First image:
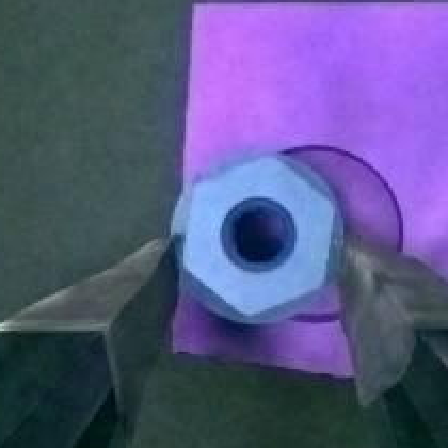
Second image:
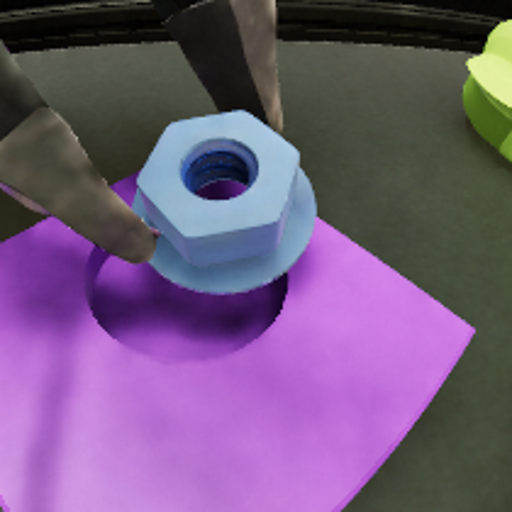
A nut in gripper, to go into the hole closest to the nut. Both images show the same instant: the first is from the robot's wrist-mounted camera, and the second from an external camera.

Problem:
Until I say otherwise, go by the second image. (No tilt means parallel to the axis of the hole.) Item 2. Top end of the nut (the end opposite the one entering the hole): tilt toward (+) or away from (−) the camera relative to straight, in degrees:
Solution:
13°

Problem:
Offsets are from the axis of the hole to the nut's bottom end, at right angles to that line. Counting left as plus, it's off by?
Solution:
-6.7 mm

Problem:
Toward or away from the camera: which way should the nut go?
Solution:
Toward the camera

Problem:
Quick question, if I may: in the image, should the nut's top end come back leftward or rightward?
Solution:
It should come back 6° rightward.
